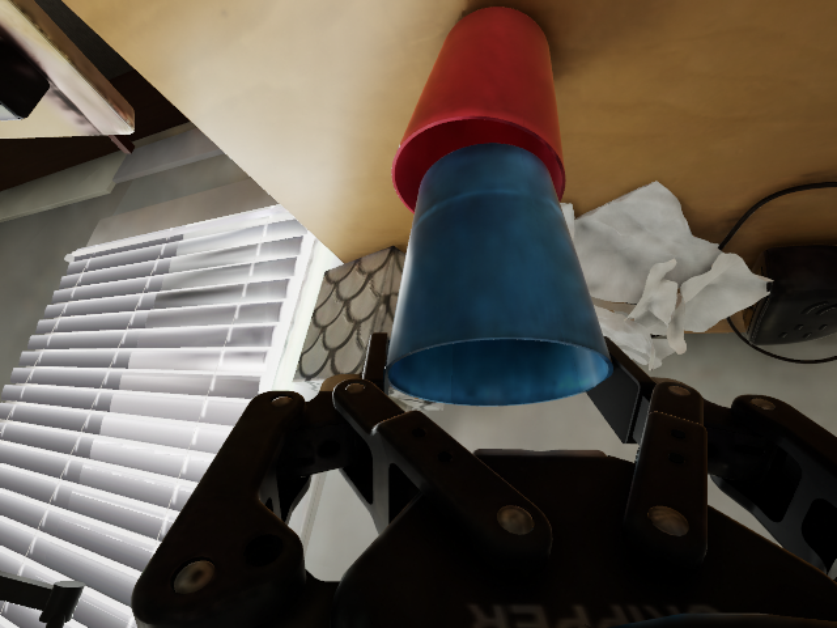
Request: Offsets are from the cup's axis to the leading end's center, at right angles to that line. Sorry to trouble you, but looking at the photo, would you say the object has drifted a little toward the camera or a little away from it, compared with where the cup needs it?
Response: toward
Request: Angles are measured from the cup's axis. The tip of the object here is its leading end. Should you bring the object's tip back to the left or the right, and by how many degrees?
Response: The right, 8.5°
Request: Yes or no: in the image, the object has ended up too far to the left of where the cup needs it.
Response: No
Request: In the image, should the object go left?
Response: Yes
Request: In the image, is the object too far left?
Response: No
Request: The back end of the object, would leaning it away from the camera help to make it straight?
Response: Yes
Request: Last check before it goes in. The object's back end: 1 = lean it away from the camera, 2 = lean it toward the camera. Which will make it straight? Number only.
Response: 1
